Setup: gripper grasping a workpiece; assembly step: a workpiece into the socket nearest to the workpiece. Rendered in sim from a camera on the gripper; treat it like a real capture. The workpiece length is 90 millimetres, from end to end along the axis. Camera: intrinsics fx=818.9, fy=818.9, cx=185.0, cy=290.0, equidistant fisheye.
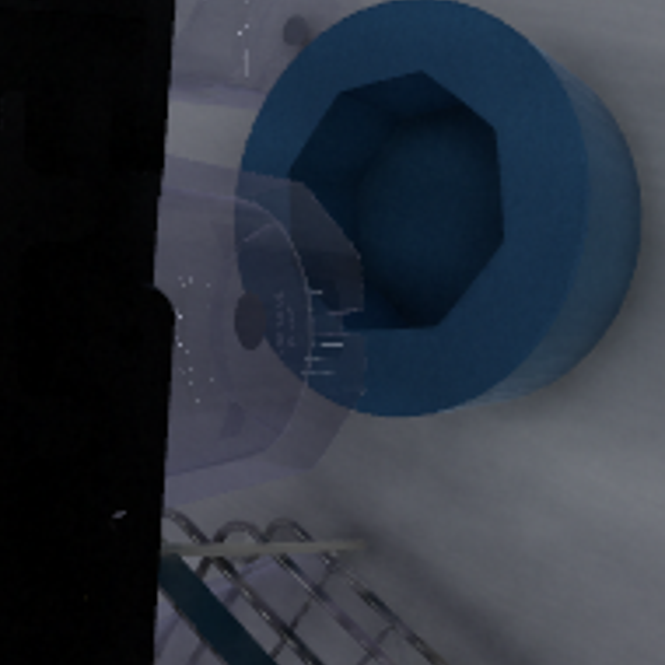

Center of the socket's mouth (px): (386, 201)
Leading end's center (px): (276, 327)
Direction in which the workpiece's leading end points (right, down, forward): [0.89, 0.00, 0.46]
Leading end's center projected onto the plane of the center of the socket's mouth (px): (413, 329)
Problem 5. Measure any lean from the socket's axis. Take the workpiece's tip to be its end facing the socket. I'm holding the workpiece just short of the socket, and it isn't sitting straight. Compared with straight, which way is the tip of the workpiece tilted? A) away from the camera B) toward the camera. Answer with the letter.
B
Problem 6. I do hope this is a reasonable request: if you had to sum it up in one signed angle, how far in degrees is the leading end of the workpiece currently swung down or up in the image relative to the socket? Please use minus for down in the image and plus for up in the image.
+4°
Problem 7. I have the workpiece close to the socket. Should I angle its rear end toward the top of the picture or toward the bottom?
Top
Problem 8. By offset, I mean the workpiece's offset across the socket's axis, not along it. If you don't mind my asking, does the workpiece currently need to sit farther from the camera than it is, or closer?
farther
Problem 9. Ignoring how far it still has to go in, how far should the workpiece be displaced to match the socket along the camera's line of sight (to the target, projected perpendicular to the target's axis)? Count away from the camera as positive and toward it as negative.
+14.1 mm
